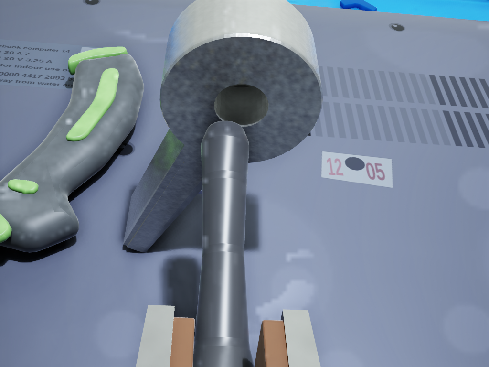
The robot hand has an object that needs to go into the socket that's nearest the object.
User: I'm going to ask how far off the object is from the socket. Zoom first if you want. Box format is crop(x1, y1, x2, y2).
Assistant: crop(100, 30, 390, 320)
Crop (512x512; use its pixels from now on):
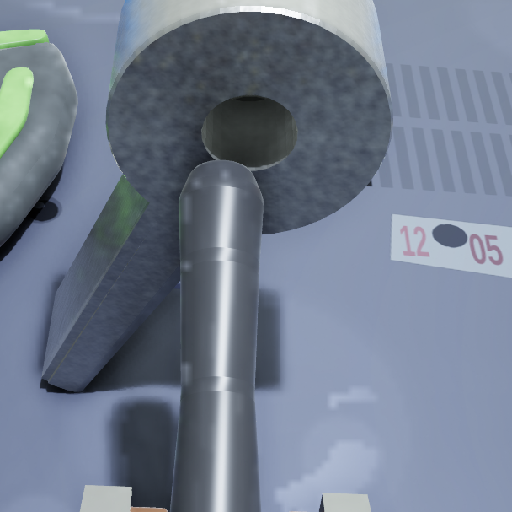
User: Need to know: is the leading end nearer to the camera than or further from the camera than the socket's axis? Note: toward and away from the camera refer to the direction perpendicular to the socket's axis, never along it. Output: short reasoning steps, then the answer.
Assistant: Leading end at [221, 168], socket at [249, 134]
Gap along the axis ≈ 2.5 mm
Pushed straight in, it lands at [222, 154]
Its miss has a component of 20.0 px further from the camera
Scale that way ≈ 6.96 px/mm
Offset = 20.0 / 6.96 = 2.9 mm
So: Further
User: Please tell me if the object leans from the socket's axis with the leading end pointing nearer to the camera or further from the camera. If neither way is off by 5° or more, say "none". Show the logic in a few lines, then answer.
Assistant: Leading end at [221, 168]
30 mm back along its center line: [216, 428]
If it were straight, that would be at [217, 384]
The difference has a component of 55.8 px further from the camera
At about 6.28 px/mm, that's 55.8 / 6.28 = 8.9 mm
Its back end leans asin(8.9 / 30) = 17° that way, so its leading end points nearer to the camera
So: Nearer
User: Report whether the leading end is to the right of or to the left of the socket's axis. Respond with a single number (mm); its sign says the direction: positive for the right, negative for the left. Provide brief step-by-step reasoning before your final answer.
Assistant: Leading end at [221, 168], socket at [249, 134]
Gap along the axis ≈ 2.5 mm
Pushed straight in, it lands at [222, 154]
Its miss has a component of 27.4 px to the left
Scale that way ≈ 8.92 px/mm
Offset = 27.4 / 8.92 = 3.1 mm
So: -3.1
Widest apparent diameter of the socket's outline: 96 px
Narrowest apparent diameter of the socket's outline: 76 px
